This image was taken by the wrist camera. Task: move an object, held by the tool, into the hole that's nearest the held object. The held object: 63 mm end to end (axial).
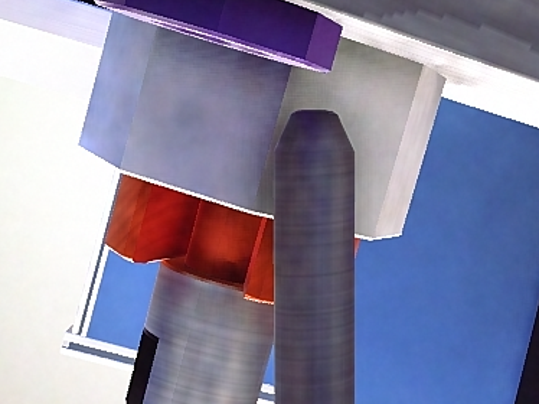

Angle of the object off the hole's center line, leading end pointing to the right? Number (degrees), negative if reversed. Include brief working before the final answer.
Leading end at [314, 111]
20 mm back along its center line: [314, 343]
If it were straight, that would be at [251, 332]
The difference has a component of 61.9 px to the right
At about 11.5 px/mm, that's 61.9 / 11.5 = 5.4 mm
Its tail end leans asin(5.4 / 20) = 16° that way, so its leading end points to the left
Answer: -16
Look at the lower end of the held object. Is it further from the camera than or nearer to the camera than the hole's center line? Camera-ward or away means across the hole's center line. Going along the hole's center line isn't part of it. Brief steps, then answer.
Leading end at [314, 111], hole at [213, 39]
Gap along the axis ≈ 3.3 mm
Pushed straight in, it lands at [324, 73]
Its miss has a component of 1.5 px further from the camera
Scale that way ≈ 0.34 px/mm
Offset = 1.5 / 0.34 = 4.4 mm
Answer: Further
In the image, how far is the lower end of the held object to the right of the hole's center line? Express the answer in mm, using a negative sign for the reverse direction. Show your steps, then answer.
Leading end at [314, 111], hole at [213, 39]
Gap along the axis ≈ 3.3 mm
Pushed straight in, it lands at [324, 73]
Its miss has a component of 116.2 px to the right
Scale that way ≈ 12.21 px/mm
Offset = 116.2 / 12.21 = 9.5 mm
Answer: 9.5
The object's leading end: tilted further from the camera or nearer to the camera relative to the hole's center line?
Further
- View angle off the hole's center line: 88°
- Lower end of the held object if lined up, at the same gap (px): [202, 79]
